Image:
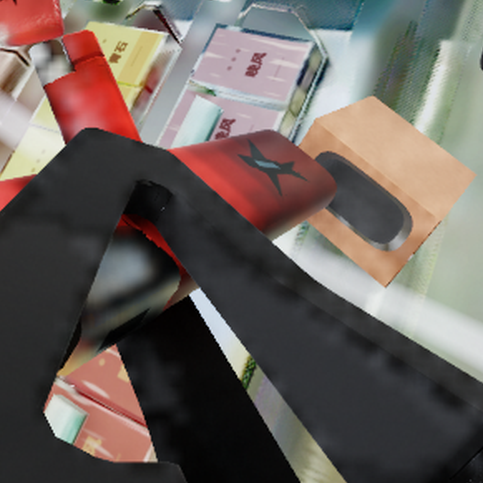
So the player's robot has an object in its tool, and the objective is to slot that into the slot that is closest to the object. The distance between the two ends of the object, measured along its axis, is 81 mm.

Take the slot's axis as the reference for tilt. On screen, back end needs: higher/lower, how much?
Lower, 7°

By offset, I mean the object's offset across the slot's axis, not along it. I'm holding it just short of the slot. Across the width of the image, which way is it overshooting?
To the left.

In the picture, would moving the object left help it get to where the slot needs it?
No

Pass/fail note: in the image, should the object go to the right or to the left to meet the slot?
To the right

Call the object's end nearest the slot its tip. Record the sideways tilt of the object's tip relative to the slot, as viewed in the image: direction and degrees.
Left, 5°

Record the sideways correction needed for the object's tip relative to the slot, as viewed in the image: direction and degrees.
Right, 5°

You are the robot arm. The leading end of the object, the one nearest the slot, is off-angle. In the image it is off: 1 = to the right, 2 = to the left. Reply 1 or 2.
2

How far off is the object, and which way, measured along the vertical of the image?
11.3 mm toward the top
